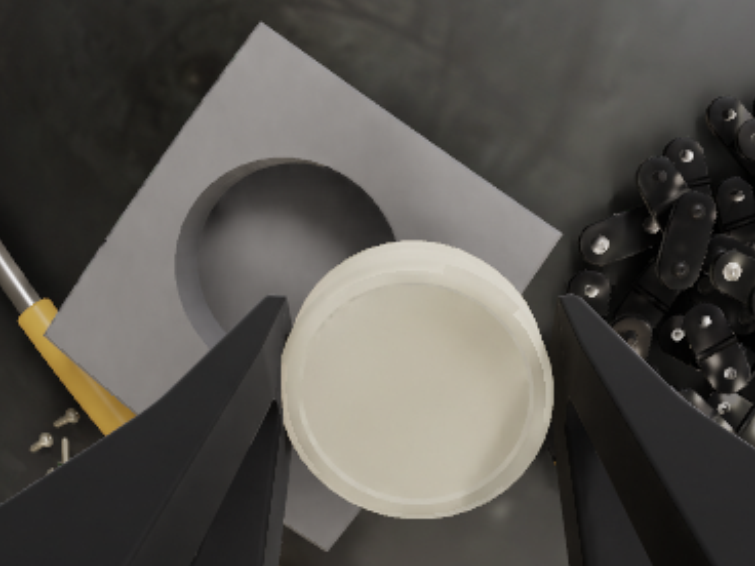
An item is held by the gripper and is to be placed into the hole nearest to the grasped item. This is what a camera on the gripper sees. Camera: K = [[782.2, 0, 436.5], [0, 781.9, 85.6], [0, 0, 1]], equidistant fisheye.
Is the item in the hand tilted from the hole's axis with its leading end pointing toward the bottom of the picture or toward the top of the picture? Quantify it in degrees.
Up, 1°

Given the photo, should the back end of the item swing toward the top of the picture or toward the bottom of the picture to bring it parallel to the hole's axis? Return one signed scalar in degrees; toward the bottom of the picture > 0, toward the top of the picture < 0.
-1

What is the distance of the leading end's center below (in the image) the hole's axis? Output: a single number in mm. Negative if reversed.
12.8

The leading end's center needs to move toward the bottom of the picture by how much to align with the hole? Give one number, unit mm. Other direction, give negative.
-12.8

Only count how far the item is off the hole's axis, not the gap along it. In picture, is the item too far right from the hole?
Yes

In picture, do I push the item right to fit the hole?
No

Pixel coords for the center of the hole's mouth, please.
(285, 271)

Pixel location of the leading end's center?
(417, 360)

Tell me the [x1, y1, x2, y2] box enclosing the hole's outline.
[174, 157, 401, 383]

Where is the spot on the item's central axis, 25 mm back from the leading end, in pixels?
(414, 398)

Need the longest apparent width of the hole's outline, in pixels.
233 px

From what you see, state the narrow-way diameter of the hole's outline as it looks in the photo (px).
220 px

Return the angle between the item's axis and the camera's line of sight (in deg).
12°

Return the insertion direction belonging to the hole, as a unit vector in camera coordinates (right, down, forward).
[-0.01, 0.17, 0.99]

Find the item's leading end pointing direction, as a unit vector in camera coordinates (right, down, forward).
[-0.01, 0.15, 0.99]

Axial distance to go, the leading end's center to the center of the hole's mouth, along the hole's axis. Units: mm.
Unclear when looking along the axis: probably 9 to 25 mm. A side view would help.

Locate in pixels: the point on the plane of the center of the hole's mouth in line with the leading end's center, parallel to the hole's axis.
(418, 341)
